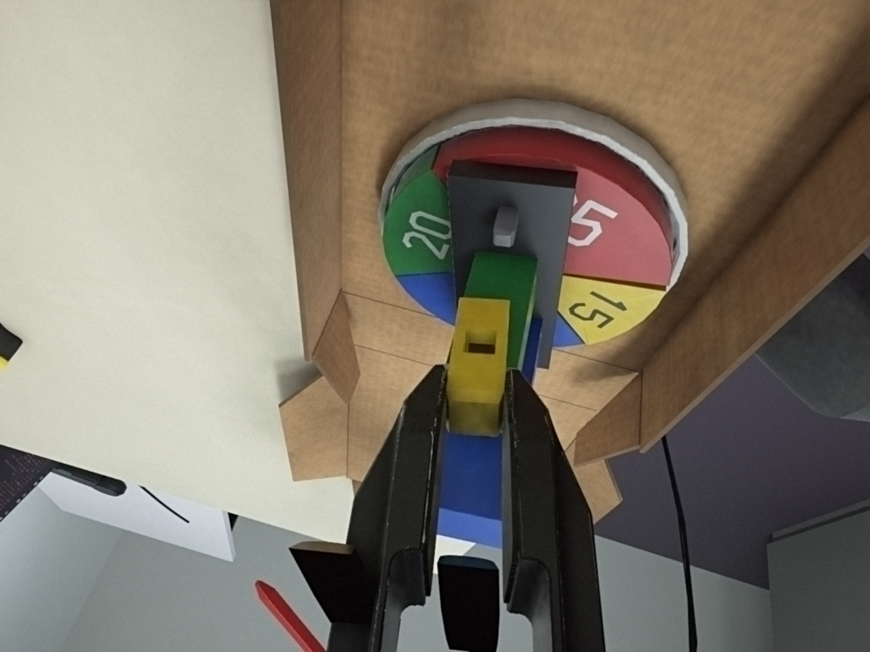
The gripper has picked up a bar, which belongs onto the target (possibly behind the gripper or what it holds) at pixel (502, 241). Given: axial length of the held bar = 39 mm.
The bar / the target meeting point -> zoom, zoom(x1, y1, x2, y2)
zoom(410, 180, 660, 430)
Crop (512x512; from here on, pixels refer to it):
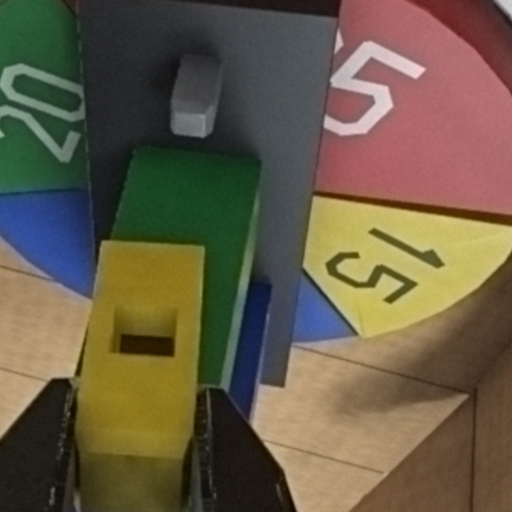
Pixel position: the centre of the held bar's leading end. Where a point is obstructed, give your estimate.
(151, 281)
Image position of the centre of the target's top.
(189, 125)
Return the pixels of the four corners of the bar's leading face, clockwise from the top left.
(101, 239), (204, 244), (199, 322), (101, 316)
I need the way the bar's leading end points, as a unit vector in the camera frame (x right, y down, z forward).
[0.12, -0.64, 0.76]
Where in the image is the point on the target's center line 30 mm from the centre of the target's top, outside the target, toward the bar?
(152, 279)
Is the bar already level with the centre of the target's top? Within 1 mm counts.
No
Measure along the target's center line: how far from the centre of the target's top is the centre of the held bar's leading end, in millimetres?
31 mm
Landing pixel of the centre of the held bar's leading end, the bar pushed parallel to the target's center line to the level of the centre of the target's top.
(189, 123)
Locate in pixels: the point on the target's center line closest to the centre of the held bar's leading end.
(151, 283)
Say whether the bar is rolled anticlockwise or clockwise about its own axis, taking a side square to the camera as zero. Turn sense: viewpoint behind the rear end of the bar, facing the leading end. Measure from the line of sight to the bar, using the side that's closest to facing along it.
Anticlockwise
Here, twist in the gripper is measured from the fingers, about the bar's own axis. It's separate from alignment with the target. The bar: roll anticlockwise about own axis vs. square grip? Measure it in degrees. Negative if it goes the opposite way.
+1
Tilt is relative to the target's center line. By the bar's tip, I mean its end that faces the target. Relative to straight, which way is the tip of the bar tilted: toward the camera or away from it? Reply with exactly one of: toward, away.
away
